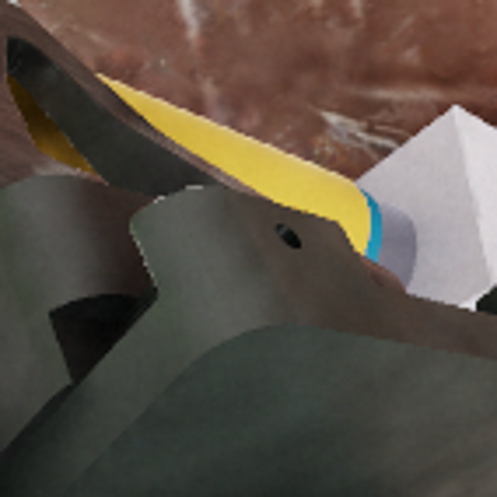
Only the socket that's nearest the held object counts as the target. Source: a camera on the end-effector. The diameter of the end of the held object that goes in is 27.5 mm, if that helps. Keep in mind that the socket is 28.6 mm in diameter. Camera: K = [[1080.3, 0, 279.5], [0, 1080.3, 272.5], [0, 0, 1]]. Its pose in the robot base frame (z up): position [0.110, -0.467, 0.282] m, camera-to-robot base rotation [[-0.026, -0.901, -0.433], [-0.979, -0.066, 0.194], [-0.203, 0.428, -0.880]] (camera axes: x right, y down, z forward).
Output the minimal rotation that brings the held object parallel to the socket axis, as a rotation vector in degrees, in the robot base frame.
[0, 0, 1]

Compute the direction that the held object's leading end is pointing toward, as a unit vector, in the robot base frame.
[-0.56, -0.65, -0.52]

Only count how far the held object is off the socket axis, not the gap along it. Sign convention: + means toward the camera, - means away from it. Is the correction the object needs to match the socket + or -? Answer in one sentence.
The correction is -.

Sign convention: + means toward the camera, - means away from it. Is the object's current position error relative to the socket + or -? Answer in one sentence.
The error is +.

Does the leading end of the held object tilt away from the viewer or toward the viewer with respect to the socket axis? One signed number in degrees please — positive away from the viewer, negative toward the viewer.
+1

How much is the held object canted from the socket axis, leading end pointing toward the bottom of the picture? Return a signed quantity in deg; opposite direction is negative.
0
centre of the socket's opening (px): (365, 268)
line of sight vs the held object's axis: 53°
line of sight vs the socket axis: 52°
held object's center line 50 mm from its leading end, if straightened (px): (119, 155)
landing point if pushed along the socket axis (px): (376, 271)
